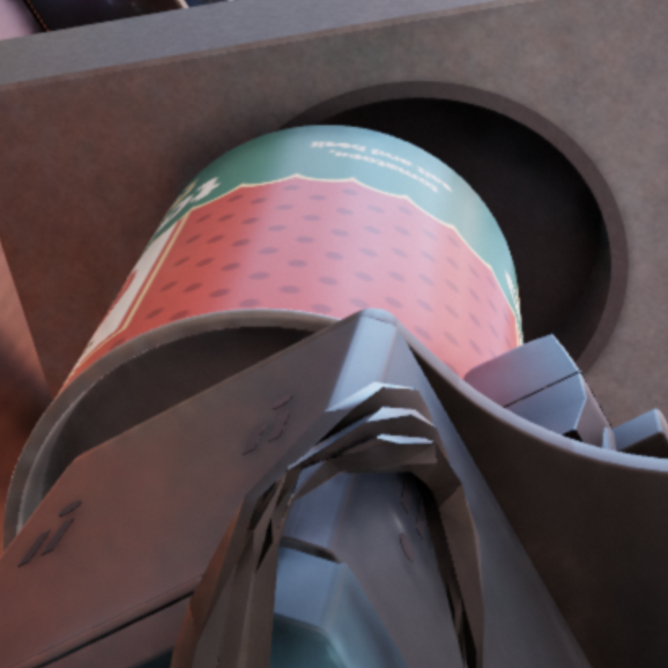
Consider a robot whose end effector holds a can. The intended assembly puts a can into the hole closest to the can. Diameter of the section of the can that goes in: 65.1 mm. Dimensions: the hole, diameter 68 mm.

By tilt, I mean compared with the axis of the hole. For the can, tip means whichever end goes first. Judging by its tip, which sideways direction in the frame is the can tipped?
Right

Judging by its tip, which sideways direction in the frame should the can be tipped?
Left

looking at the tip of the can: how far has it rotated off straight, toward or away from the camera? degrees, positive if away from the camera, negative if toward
+8°

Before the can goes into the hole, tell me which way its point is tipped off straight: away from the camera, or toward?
Away

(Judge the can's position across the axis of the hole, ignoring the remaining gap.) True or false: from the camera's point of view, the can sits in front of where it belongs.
False

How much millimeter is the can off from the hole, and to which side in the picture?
15 mm to the left

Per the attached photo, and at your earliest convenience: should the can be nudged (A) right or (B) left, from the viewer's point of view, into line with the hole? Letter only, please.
A

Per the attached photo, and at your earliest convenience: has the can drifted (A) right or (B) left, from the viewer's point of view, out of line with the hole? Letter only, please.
B
